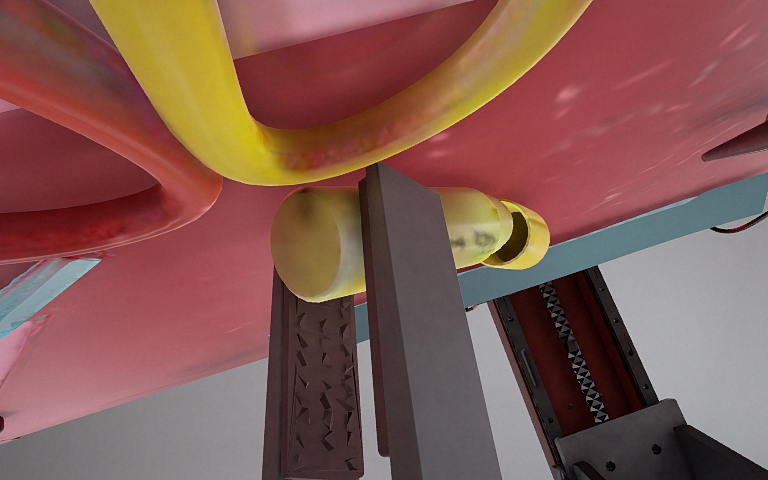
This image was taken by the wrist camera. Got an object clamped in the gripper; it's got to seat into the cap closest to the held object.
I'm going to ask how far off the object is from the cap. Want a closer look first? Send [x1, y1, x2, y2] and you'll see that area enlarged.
[410, 160, 550, 300]
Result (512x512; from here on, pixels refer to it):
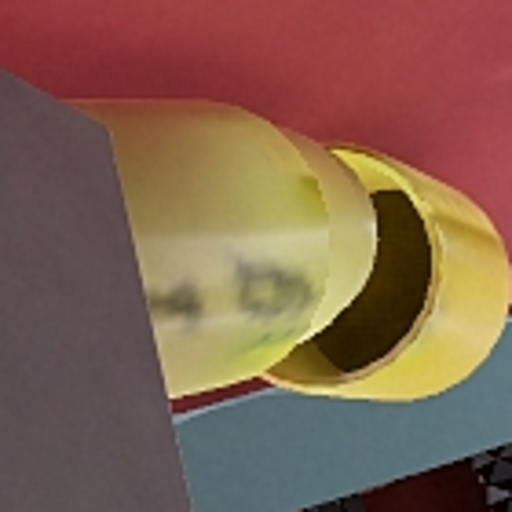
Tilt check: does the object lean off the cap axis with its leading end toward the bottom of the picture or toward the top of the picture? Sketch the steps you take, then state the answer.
Leading end at (288, 233)
20 mm back along its center line: (177, 246)
If it were straight, that would be at (205, 207)
The difference has a component of 45.2 px toward the bottom of the picture
At about 12.19 px/mm, that's 45.2 / 12.19 = 3.7 mm
Its rear end leans asin(3.7 / 20) = 11° that way, so its leading end points toward the top of the picture
Answer: Up
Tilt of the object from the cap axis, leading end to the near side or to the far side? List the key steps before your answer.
Leading end at (288, 233)
20 mm back along its center line: (177, 246)
If it were straight, that would be at (205, 207)
The difference has a component of 17.6 px to the far side
At about 11.25 px/mm, that's 17.6 / 11.25 = 1.6 mm
Its rear end leans asin(1.6 / 20) = 5° that way, so its leading end points to the near side
Answer: Near side
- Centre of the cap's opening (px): (320, 266)
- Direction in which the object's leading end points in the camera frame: [0.63, -0.08, 0.78]
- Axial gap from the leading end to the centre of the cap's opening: 8.5 mm
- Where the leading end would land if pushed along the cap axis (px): (319, 243)
